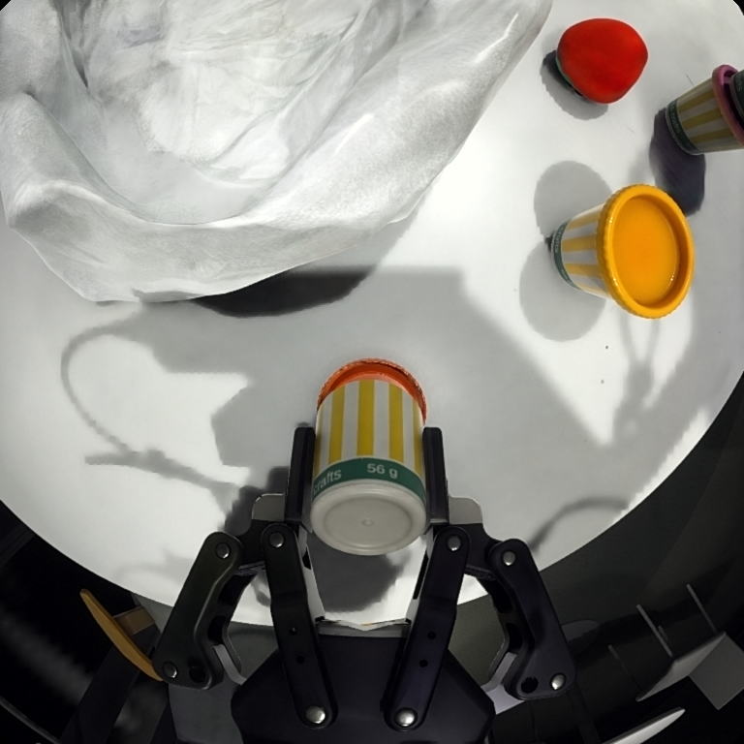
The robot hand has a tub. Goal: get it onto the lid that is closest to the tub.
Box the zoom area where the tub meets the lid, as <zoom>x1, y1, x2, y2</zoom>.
<zoom>240, 300, 520, 580</zoom>
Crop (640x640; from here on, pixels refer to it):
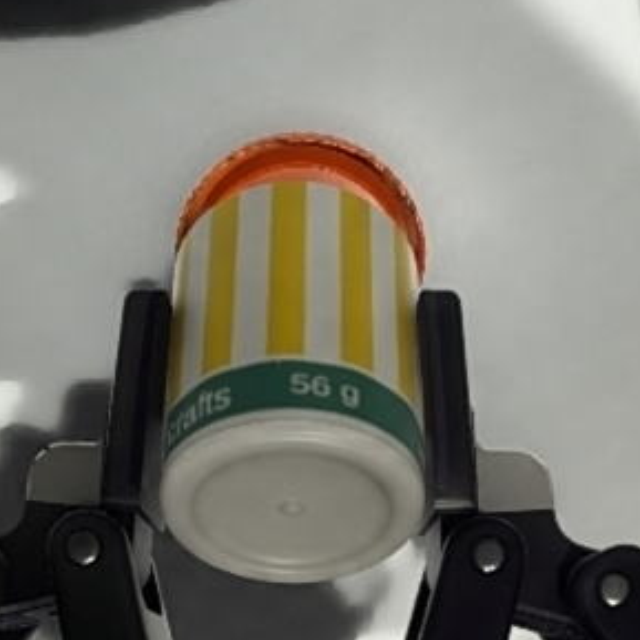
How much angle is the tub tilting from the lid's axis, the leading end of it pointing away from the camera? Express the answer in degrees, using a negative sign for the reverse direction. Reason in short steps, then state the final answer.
Leading end at [295, 285]
50 mm back along its center line: [292, 495]
If it were straight, that would be at [291, 436]
The difference has a component of 65.4 px further from the camera
At about 5.64 px/mm, that's 65.4 / 5.64 = 11.6 mm
Its back end leans asin(11.6 / 50) = 13° that way, so its leading end points nearer to the camera
Final answer: -13
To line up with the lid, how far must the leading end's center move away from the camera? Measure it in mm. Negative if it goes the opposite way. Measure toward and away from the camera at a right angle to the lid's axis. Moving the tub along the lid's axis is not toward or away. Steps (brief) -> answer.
Leading end at [295, 285], lid at [300, 262]
Gap along the axis ≈ 11.4 mm
Pushed straight on, it lands at [296, 263]
Its miss has a component of 0.7 px further from the camera
Scale that way ≈ 4.54 px/mm
Offset = 0.7 / 4.54 = 0.2 mm
Final answer: -0.2
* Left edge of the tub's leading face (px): [174, 282]
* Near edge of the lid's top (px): [302, 161]
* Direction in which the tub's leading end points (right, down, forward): [0.01, -0.48, 0.87]
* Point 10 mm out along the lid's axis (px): [300, 282]
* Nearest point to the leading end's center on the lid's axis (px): [300, 285]
